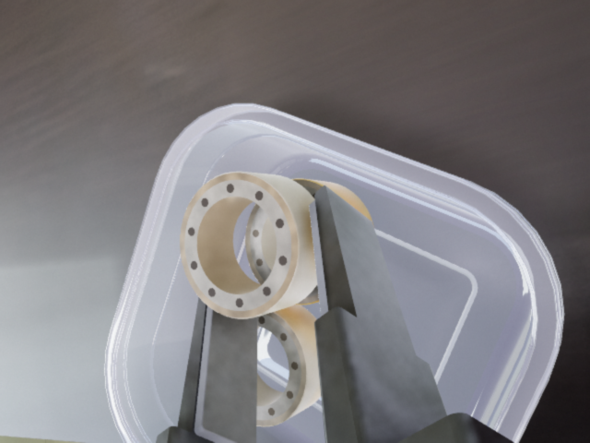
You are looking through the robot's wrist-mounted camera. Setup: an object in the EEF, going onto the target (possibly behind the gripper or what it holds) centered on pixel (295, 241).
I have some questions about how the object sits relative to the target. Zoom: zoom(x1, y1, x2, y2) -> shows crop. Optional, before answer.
zoom(170, 100, 400, 330)
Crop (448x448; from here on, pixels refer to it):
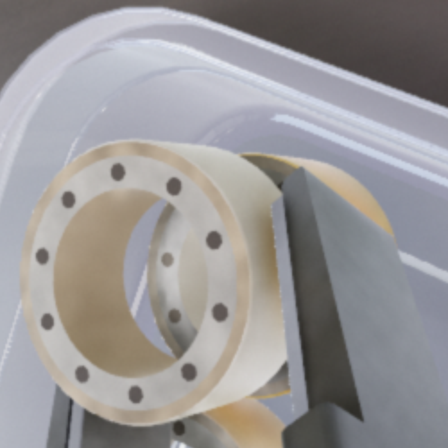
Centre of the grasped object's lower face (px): (194, 276)
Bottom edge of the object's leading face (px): (203, 406)
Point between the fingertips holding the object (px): (216, 312)
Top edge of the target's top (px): (237, 152)
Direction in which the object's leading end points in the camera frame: [0.50, -0.02, 0.87]
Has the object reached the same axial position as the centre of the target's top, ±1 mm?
No
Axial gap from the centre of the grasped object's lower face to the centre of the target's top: 12.8 mm
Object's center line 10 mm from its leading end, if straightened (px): (157, 278)
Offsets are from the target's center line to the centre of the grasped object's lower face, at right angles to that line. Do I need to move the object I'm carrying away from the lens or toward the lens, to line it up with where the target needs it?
I need to move it toward the lens.
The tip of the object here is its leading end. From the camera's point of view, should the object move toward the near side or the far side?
Toward the near side.
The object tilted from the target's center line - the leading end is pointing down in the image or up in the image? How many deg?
1 deg up
